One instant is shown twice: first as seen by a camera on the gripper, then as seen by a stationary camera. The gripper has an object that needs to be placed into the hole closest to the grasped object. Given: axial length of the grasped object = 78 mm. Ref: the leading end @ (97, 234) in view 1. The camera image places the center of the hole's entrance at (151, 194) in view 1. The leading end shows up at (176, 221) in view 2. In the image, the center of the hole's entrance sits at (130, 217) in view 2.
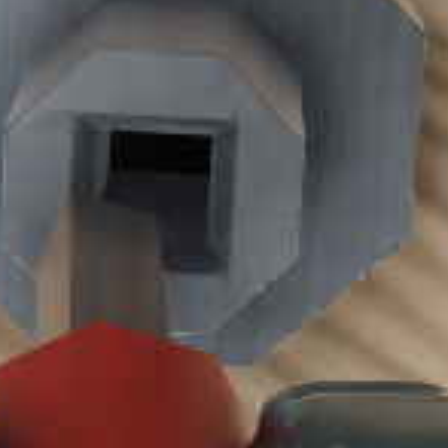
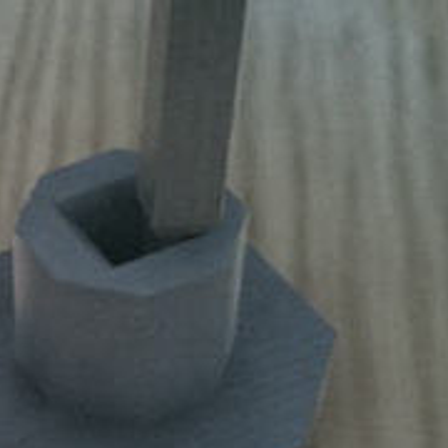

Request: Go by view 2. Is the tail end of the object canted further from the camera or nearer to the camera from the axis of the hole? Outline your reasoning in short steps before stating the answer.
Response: If it were straight, the object would be seen about 50° from end-on
It's seen about 57° from end-on
Its tail end leans 57 - 50 = 7° further from the camera, so its leading end points nearer to the camera
=> further
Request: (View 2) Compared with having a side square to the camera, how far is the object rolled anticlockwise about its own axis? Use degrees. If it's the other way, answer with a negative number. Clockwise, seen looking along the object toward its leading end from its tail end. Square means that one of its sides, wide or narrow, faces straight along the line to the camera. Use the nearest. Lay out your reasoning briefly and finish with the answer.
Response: Across its leading end, its midline runs from (144, 225) to (209, 218)
Square to the camera, that would run from (143, 219) to (210, 224)
So it's rolled about 17° anticlockwise
=> 17
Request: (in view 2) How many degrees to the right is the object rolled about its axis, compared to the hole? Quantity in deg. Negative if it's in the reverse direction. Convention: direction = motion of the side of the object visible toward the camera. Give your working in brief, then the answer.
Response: Across its leading end, its midline runs from (144, 225) to (209, 218)
Matched to the hole, that would run from (148, 230) to (205, 213)
So it's rolled about 17° to the left
=> -17
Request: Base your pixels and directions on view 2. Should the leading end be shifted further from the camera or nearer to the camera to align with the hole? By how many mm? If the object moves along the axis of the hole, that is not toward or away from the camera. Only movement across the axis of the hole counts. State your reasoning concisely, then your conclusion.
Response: View 2: leading end at (176, 221), hole at (130, 217)
View 1: leading end at (97, 234), hole at (151, 194)
Let g be the gap along the axis, d the offset away from view 2's camera, and s the offset to the right in view 2
s ≈ 5.0 mm
In view 2 it looks -0.4 mm out along the axis: 0.77 g + 0.64 d - 0.01 s = -0.4
In view 1 it looks -3.9 mm across the axis (right is positive): 0.89 d - 0.46 s = -3.9
Solving: g = 1.0 mm, d = -1.8 mm
=> further, 1.8 mm
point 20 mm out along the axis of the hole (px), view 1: (139, 283)
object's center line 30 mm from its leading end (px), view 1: (105, 422)
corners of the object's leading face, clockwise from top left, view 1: (69, 182), (154, 208), (124, 285), (40, 260)
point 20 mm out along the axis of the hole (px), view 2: (136, 65)
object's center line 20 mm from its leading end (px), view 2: (192, 55)
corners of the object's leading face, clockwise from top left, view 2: (136, 207), (200, 201), (218, 236), (152, 243)
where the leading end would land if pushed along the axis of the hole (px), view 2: (176, 228)
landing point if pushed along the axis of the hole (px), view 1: (98, 230)
